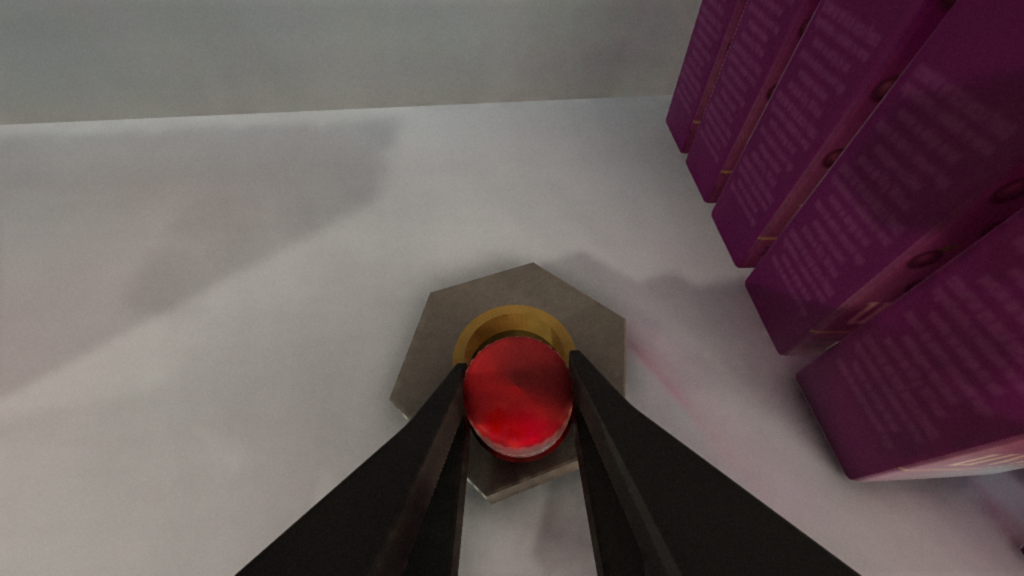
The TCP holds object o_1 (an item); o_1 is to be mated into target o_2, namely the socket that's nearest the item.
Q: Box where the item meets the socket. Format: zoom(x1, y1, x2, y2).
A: zoom(250, 176, 650, 576)
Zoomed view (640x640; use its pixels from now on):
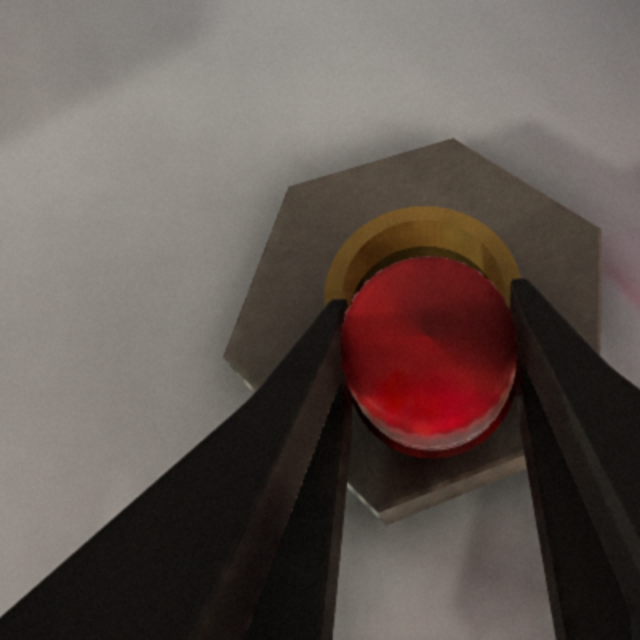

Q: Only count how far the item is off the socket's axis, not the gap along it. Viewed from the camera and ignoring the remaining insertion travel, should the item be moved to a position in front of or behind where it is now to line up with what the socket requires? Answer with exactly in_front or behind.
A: behind

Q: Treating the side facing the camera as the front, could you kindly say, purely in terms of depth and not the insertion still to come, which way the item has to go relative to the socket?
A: Toward the back

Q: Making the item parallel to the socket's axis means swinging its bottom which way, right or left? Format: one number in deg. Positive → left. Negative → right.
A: +1

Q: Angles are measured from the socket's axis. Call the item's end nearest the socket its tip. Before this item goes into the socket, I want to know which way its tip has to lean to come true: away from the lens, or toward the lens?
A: Toward the lens
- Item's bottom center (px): (432,366)
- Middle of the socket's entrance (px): (423,288)
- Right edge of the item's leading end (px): (516,360)
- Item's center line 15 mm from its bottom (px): (429,347)
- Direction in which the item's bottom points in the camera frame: [0.04, 0.49, 0.87]
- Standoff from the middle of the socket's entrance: 7.1 mm
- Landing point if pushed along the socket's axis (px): (432,378)
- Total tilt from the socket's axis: 7 degrees
